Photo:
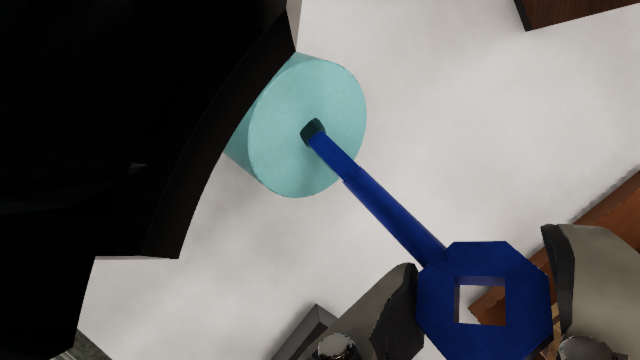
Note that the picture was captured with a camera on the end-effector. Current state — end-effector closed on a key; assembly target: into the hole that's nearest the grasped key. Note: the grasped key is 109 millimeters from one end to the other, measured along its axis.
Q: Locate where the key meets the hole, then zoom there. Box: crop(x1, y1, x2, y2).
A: crop(270, 90, 370, 190)
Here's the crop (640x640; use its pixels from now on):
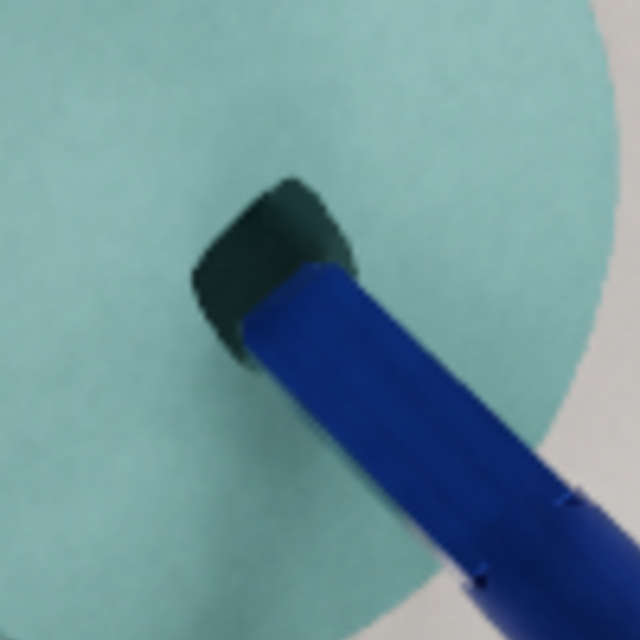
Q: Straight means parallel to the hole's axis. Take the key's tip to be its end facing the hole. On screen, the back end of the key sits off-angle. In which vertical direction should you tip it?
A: Up
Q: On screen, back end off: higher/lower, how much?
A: Lower, 11°
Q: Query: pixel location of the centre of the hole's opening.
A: (275, 276)
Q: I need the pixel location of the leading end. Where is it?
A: (292, 316)
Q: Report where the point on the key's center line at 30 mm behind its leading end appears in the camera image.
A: (548, 571)
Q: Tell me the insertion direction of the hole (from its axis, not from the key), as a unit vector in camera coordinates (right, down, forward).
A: [-0.57, -0.37, 0.73]
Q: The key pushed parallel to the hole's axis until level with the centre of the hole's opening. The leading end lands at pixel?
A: (265, 302)
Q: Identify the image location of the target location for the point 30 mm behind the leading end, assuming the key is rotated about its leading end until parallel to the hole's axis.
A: (589, 476)
